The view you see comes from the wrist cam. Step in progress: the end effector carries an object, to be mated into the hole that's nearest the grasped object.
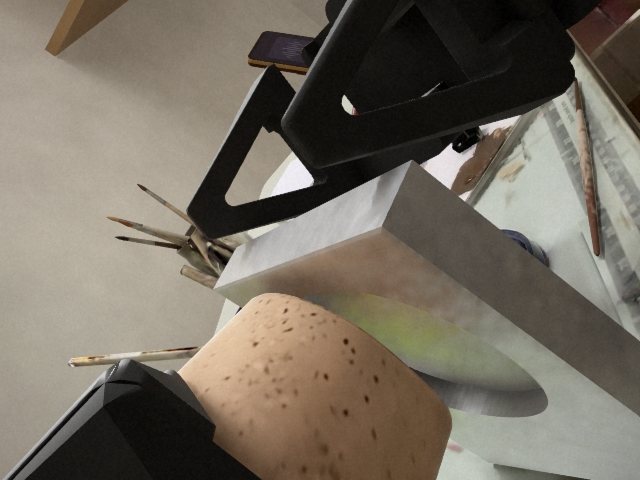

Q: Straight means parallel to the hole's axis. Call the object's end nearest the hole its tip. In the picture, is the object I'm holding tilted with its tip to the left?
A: No
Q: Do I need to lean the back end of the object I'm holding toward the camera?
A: No.
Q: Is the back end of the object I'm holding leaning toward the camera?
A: Yes.
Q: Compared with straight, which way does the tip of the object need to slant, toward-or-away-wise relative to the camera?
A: Toward the camera
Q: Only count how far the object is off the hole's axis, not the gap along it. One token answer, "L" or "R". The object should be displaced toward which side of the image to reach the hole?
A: R
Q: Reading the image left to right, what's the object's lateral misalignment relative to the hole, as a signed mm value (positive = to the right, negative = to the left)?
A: -20 mm
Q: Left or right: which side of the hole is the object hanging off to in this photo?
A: left
